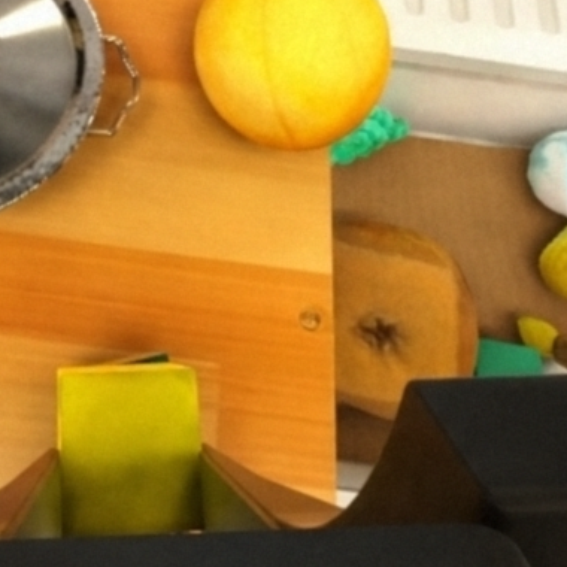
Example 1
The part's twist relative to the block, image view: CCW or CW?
CW
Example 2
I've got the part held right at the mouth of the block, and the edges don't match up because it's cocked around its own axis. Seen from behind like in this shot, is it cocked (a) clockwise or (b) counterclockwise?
a
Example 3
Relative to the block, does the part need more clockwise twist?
No.
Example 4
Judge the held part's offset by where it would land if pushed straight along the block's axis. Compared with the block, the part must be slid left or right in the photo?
Right
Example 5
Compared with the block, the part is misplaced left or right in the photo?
Left
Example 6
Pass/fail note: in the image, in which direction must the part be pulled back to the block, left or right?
Right
